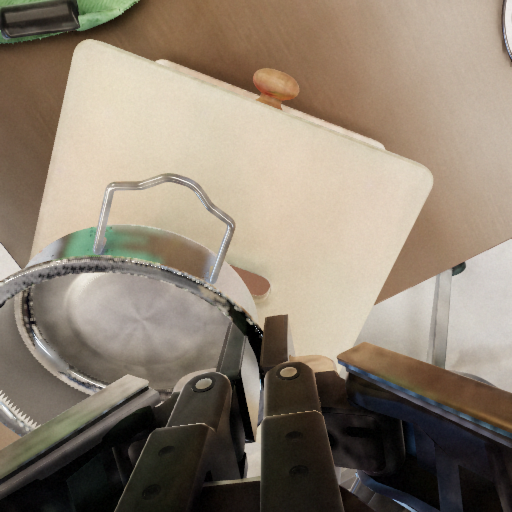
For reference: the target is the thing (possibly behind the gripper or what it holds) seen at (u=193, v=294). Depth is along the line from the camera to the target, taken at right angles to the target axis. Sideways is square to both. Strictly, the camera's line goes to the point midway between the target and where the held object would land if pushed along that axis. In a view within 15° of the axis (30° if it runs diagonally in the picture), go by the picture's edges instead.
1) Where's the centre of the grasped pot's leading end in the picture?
(141, 318)
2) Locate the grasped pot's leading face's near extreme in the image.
(193, 238)
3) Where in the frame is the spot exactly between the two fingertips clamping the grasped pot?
(263, 344)
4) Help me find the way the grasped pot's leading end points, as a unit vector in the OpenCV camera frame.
[-0.01, -0.57, 0.82]
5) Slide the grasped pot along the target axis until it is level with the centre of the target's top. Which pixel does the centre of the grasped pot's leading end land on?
(164, 285)
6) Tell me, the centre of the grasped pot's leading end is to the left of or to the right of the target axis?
left
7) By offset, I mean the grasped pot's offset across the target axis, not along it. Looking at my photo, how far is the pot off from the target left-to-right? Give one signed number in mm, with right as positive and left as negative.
-13 mm
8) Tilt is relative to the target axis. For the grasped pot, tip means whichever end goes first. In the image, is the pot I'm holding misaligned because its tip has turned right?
No
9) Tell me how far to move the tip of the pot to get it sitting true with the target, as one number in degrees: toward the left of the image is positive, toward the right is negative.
-13°
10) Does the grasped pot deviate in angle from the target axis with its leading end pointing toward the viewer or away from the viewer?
toward
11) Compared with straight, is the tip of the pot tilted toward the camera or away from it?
The tip is tilted 10° toward the camera.
